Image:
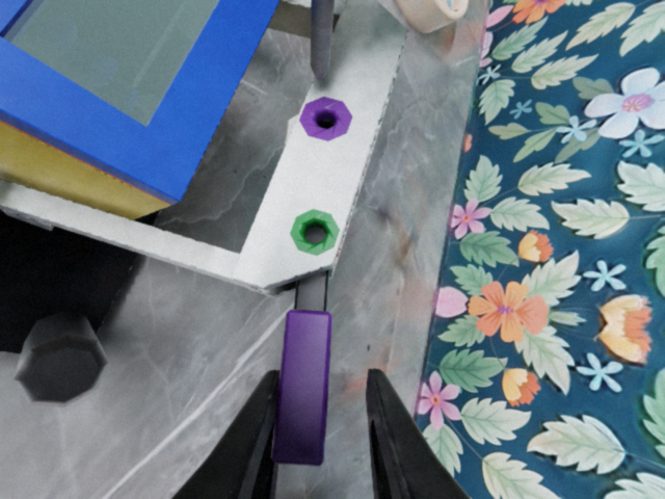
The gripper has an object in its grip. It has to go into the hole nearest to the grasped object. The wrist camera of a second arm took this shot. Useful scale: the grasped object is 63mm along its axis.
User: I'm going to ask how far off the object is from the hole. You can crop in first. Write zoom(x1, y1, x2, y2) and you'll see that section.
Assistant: zoom(210, 10, 380, 180)
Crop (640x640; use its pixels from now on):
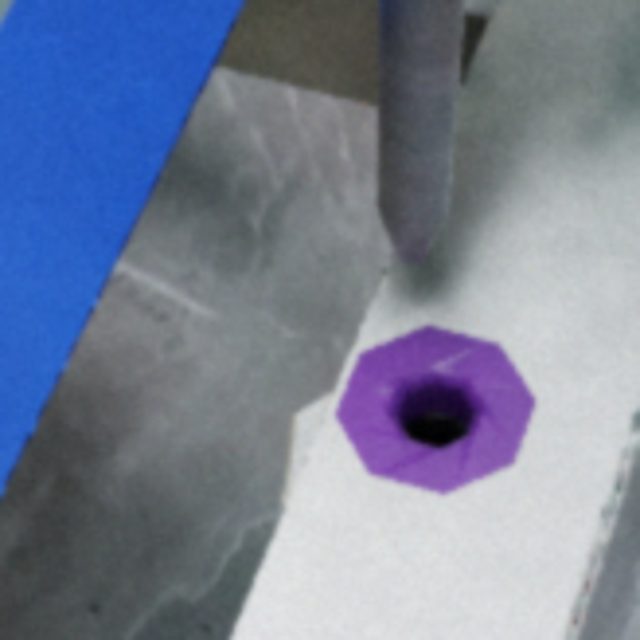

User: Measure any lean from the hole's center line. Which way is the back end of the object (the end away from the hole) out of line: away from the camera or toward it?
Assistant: Away from the camera

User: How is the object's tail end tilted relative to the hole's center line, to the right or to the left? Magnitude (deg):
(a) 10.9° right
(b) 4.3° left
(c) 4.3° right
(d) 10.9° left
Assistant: c

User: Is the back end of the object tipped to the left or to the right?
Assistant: right

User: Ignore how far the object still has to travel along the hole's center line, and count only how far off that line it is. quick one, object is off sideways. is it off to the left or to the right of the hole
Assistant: to the left

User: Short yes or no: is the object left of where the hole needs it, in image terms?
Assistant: Yes

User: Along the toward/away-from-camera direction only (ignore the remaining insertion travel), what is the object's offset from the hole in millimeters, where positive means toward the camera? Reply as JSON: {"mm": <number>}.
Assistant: {"mm": -9.6}

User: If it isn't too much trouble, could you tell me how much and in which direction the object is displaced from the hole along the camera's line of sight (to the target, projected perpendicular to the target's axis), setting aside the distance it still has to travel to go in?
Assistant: 9.6 mm away from the camera
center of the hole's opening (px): [435, 407]
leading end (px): [410, 256]
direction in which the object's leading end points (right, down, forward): [-0.08, 0.35, 0.93]
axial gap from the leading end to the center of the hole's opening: 7.3 mm
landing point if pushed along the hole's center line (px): [412, 321]
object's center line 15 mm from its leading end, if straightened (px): [403, 90]
